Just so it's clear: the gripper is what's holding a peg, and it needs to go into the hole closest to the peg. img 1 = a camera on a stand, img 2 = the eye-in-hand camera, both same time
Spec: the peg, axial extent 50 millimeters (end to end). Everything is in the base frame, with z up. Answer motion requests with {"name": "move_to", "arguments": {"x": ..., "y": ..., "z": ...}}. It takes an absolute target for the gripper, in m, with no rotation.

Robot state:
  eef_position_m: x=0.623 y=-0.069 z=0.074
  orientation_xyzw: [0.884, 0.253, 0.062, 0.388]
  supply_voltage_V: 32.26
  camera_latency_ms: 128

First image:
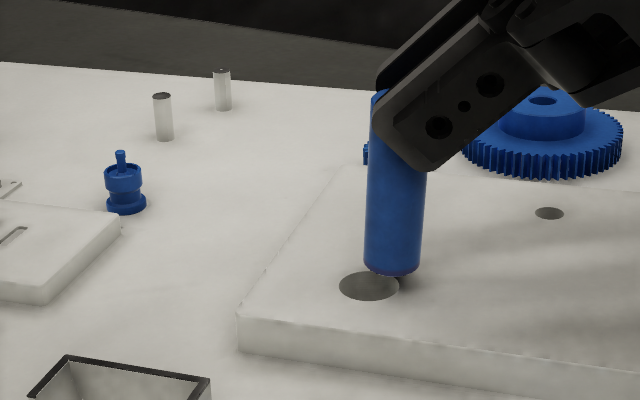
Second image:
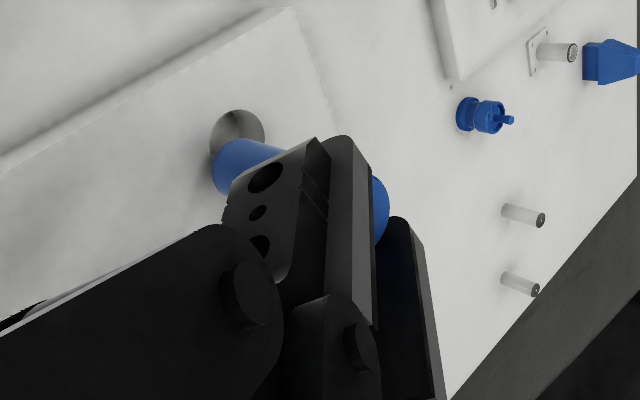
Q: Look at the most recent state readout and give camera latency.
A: 128 ms
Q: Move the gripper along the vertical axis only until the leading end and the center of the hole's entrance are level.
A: {"name": "move_to", "arguments": {"x": 0.623, "y": -0.069, "z": 0.067}}
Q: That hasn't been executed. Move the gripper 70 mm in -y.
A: {"name": "move_to", "arguments": {"x": 0.623, "y": -0.139, "z": 0.074}}
